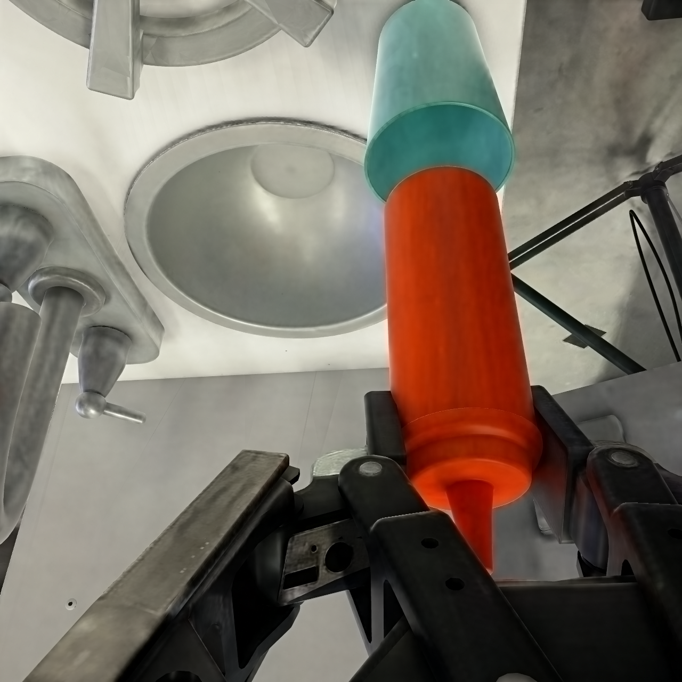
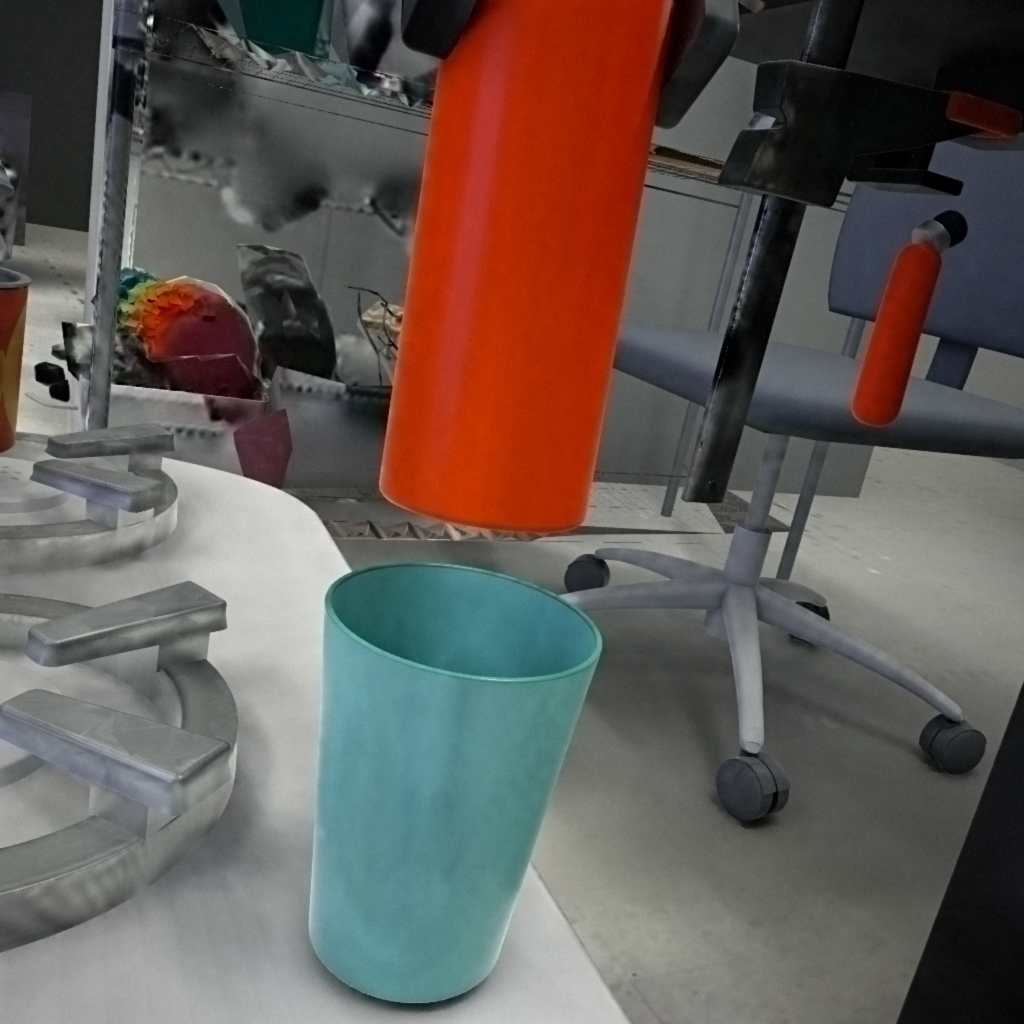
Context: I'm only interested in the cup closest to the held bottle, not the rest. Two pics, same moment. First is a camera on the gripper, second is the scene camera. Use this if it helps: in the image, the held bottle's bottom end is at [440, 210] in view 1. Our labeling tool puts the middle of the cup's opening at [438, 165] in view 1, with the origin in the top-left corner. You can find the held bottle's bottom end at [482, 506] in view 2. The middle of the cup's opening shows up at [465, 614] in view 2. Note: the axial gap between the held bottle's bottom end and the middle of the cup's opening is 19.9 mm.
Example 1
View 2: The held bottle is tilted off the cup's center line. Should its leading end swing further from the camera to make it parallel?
yes

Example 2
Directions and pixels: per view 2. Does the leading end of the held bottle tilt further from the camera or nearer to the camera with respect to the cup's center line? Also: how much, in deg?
nearer, 4 deg
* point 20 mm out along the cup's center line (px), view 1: [443, 210]
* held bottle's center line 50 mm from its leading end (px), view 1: [453, 337]
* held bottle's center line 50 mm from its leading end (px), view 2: [530, 198]
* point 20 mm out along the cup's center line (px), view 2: [486, 505]
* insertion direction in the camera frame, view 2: [-0.19, 0.94, 0.28]
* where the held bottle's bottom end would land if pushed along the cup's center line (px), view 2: [461, 614]
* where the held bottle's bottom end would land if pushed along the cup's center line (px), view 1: [436, 165]

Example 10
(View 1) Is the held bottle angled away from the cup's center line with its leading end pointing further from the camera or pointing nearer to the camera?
further

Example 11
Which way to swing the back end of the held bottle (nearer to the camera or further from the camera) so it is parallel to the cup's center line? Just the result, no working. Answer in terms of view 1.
further

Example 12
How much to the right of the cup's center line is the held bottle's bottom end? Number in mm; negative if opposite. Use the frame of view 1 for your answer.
-0.8

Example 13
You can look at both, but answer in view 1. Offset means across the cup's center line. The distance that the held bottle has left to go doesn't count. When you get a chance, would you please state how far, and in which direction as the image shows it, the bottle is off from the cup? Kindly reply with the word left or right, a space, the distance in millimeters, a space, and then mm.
left 0.8 mm
